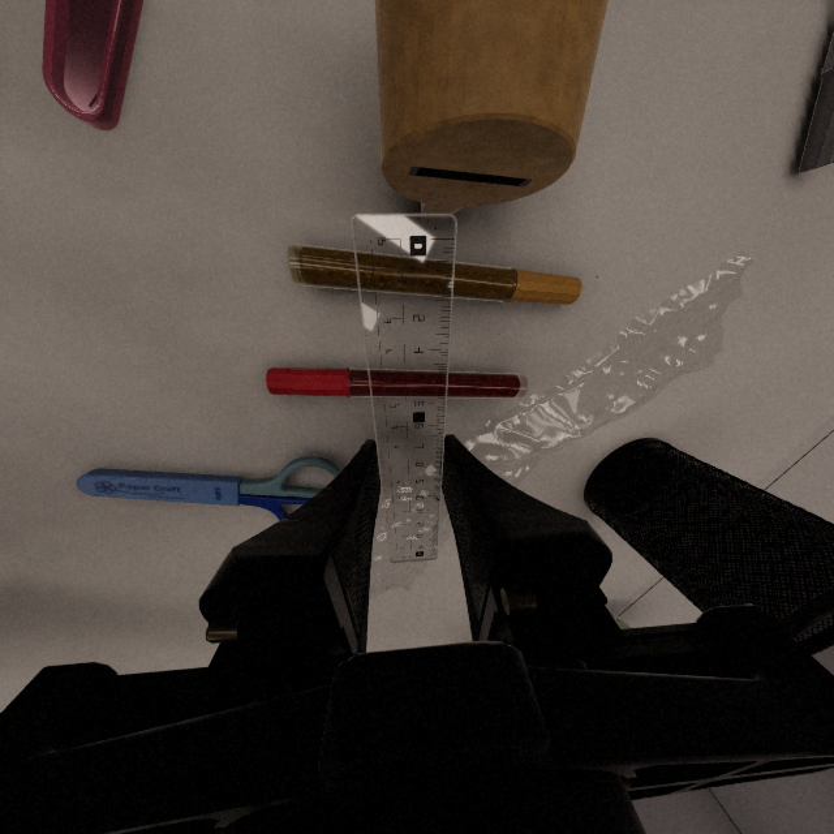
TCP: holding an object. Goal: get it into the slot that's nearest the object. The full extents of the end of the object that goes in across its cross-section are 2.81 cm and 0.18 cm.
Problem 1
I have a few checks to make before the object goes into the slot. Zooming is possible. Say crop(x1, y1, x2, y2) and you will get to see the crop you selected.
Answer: crop(180, 60, 680, 560)
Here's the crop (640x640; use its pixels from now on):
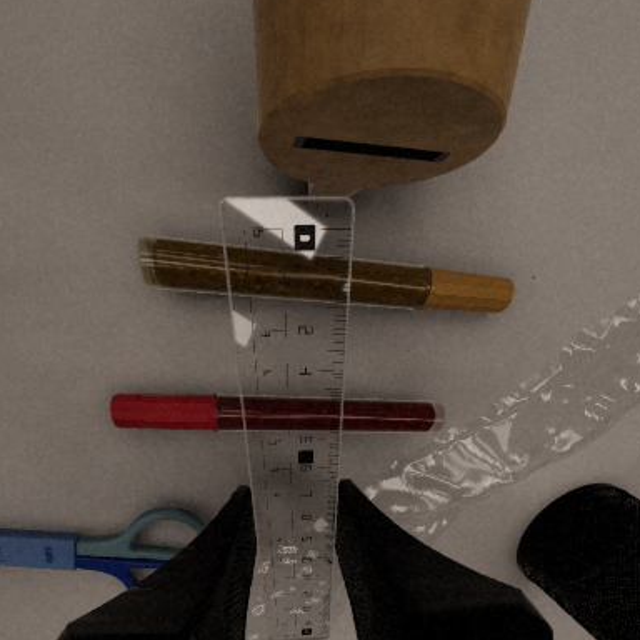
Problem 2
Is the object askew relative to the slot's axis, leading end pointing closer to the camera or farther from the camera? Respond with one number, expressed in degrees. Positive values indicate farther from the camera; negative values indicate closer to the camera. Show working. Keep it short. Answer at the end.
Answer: Leading end at (287, 196)
50 mm back along its center line: (293, 421)
If it were straight, that would be at (289, 427)
The difference has a component of 5.7 px farther from the camera
At about 1.26 px/mm, that's 5.7 / 1.26 = 4.5 mm
Its rear end leans asin(4.5 / 50) = 5° that way, so its leading end points closer to the camera
So: -5
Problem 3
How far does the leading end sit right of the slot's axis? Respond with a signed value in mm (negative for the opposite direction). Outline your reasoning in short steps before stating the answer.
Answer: Leading end at (287, 196), slot at (373, 150)
Gap along the axis ≈ 10.7 mm
Pushed straight in, it lands at (286, 125)
Its miss has a component of 87.6 px left
Scale that way ≈ 4.92 px/mm
Offset = 87.6 / 4.92 = 17.8 mm
So: -17.8
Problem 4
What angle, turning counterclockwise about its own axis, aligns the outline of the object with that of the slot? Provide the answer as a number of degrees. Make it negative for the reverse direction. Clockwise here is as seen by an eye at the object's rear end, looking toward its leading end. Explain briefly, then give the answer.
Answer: Across its leading end, its midline runs from (219, 196) to (353, 196)
Matched to the slot, that would run from (218, 194) to (351, 198)
So it's rolled about 7° counterclockwise
So: -7
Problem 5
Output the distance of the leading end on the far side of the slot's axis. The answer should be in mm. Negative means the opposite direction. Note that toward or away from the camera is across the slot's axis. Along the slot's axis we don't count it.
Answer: -11.0
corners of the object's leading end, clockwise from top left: (218, 195), (354, 196), (352, 197), (220, 197)
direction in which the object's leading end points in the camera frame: [-0.01, -0.86, -0.51]
